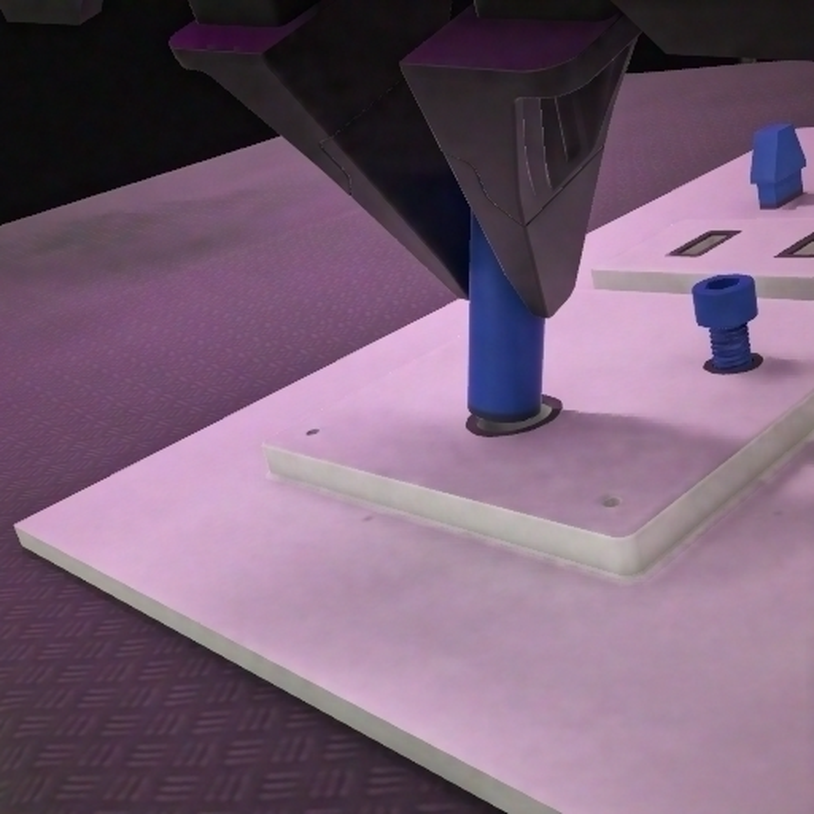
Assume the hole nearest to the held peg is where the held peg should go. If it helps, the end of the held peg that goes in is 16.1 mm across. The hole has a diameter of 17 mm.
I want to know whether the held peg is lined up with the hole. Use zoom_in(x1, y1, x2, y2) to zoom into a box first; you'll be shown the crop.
zoom_in(370, 250, 600, 480)
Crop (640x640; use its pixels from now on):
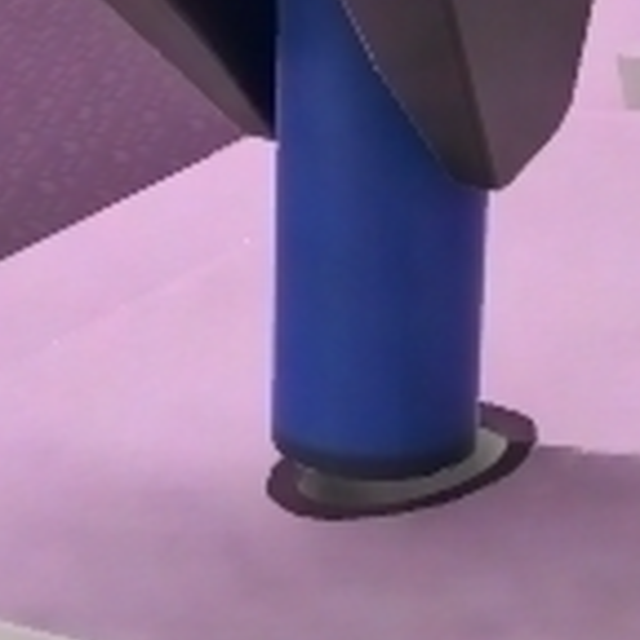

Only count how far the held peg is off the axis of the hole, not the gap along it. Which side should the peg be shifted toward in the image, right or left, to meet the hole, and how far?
Right, 1.8 mm

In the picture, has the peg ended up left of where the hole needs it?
Yes

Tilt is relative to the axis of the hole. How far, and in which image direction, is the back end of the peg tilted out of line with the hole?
13.2° to the right

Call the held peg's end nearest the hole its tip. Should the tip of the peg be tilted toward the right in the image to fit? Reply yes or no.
yes

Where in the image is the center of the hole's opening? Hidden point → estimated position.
(400, 458)

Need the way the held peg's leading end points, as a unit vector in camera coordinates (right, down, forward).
[0.01, 0.93, 0.37]

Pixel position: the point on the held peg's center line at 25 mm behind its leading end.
(382, 138)

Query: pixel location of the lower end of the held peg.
(373, 444)

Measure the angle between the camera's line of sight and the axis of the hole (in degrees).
67.6 degrees

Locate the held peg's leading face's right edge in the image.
(476, 443)

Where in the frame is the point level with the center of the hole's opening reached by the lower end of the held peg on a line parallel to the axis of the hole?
(380, 475)

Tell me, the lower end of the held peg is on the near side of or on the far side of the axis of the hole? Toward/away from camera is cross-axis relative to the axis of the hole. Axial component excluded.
near side

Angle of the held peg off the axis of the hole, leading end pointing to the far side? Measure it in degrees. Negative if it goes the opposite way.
0.6

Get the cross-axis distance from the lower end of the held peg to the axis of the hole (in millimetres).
3.2 mm
